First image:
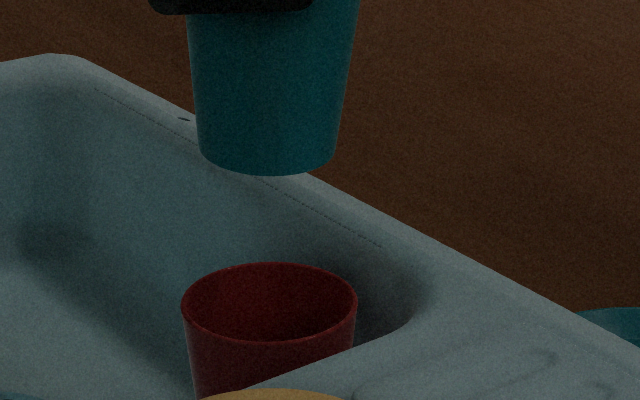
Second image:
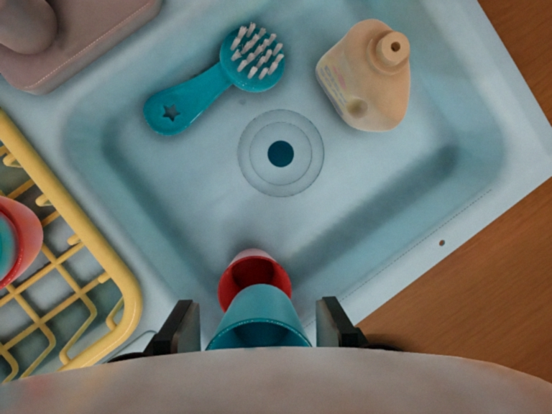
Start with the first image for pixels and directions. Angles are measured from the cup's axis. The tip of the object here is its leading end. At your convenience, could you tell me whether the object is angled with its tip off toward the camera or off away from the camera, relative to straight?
Away
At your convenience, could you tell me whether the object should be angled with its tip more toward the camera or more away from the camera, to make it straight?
Toward
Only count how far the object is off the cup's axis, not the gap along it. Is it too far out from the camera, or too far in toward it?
Too far out from the camera, 2 mm.
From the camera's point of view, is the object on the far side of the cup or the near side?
The far side
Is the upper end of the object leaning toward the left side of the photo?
No
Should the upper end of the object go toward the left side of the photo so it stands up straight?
Yes
